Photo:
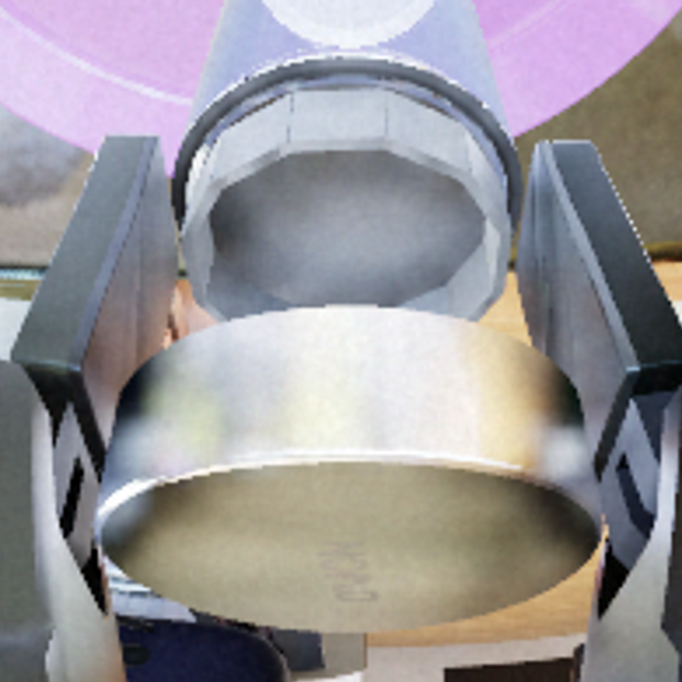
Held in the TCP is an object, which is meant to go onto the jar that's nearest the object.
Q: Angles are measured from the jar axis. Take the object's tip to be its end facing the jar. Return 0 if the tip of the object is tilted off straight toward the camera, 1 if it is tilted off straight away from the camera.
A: 0
